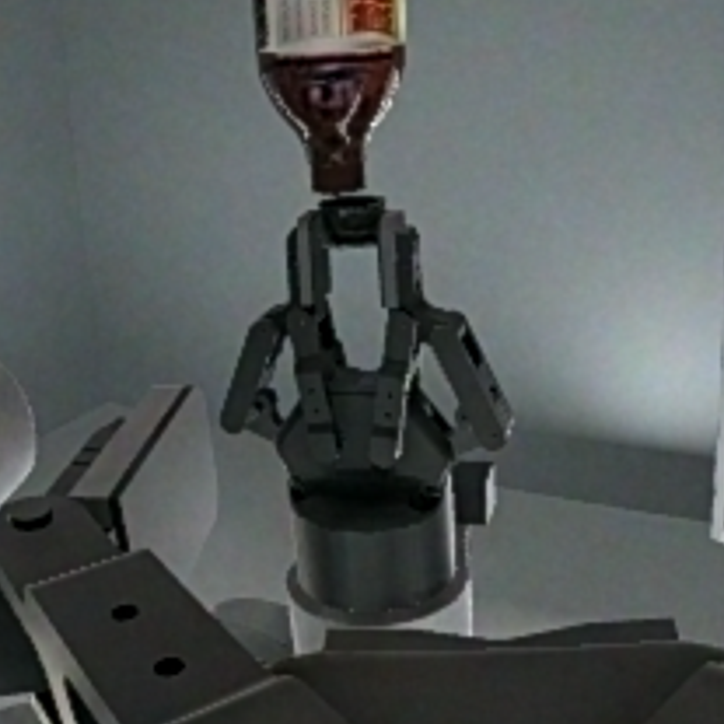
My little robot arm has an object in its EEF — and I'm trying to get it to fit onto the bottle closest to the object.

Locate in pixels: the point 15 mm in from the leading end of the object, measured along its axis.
(354, 236)
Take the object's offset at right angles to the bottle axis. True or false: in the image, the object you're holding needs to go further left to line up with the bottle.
True
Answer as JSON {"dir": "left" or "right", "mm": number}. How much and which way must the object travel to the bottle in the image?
{"dir": "left", "mm": 5.3}
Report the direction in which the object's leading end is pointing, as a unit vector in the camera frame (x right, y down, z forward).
[-0.03, -0.97, -0.24]
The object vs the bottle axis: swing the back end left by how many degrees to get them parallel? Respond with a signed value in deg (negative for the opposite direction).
0
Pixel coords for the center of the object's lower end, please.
(351, 201)
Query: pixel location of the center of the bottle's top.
(338, 189)
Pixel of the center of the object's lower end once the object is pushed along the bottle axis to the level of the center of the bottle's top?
(351, 190)
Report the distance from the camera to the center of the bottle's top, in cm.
43.4 cm
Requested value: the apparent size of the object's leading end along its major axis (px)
70 px
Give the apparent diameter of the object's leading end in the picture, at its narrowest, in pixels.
14 px
